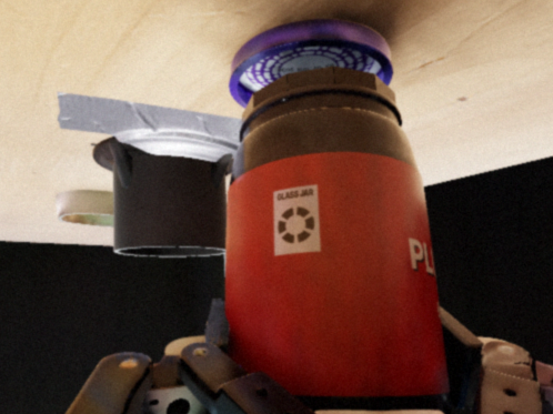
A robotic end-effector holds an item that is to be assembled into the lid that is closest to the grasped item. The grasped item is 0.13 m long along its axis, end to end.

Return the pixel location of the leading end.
(316, 114)
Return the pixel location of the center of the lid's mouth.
(308, 86)
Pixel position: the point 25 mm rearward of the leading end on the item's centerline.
(319, 171)
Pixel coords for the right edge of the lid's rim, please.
(383, 79)
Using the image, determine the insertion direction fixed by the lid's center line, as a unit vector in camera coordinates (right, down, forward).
[-0.01, -0.99, 0.11]
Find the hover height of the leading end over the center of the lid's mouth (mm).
14.4
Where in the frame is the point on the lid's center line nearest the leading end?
(309, 119)
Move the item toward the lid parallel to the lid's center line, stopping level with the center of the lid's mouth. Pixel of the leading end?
(315, 80)
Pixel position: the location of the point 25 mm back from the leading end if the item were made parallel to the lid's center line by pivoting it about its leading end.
(318, 174)
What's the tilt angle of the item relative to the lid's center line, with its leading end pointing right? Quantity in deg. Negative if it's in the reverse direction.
-1
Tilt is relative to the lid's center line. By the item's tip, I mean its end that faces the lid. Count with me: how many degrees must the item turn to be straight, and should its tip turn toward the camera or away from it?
9 degrees, toward the camera.
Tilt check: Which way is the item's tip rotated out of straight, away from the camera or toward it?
The tip is rotated 9° away from the camera.
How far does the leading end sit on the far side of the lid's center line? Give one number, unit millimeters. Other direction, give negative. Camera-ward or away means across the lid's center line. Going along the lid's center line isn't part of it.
-5.3
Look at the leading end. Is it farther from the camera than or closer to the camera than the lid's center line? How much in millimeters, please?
5.3 mm closer
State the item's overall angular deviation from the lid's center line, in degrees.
9
